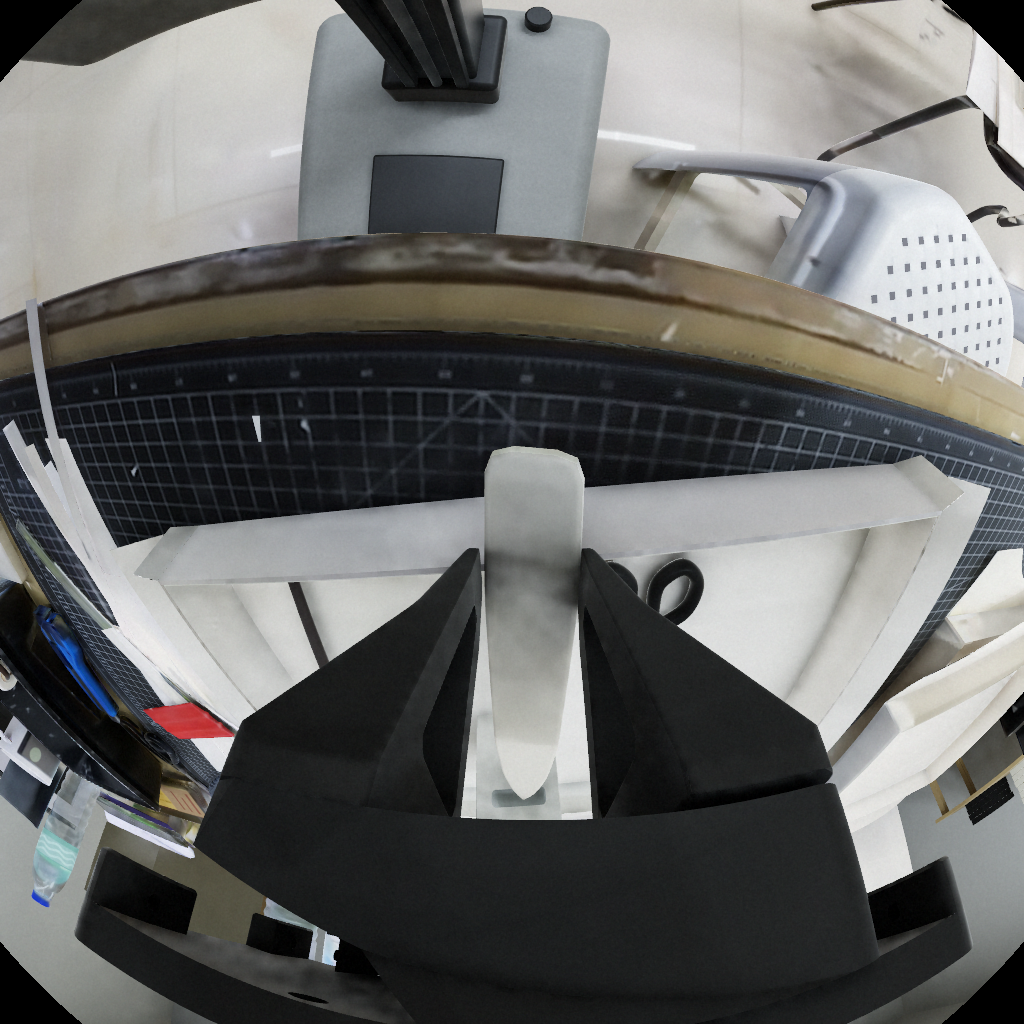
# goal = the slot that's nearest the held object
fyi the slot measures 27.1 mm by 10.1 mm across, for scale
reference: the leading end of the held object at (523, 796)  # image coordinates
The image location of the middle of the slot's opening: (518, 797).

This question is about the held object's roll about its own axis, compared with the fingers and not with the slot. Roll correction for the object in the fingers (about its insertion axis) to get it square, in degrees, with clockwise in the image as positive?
-10°

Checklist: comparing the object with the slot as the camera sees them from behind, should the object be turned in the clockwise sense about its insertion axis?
No

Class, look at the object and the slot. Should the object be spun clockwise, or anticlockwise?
anticlockwise

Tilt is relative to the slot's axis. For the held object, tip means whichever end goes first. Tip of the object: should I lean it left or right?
Right.

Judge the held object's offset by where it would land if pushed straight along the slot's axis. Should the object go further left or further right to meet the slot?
left

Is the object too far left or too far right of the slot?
right

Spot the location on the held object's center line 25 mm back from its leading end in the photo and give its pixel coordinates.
(524, 777)

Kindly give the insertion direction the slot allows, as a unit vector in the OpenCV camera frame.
[0.10, 0.82, 0.56]

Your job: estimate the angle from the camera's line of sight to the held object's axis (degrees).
21

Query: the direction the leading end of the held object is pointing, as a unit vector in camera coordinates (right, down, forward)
[0.00, 0.83, 0.55]

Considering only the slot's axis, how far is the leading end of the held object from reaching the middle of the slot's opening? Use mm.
0.2 mm

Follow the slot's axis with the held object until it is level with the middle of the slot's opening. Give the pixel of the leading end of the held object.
(523, 796)
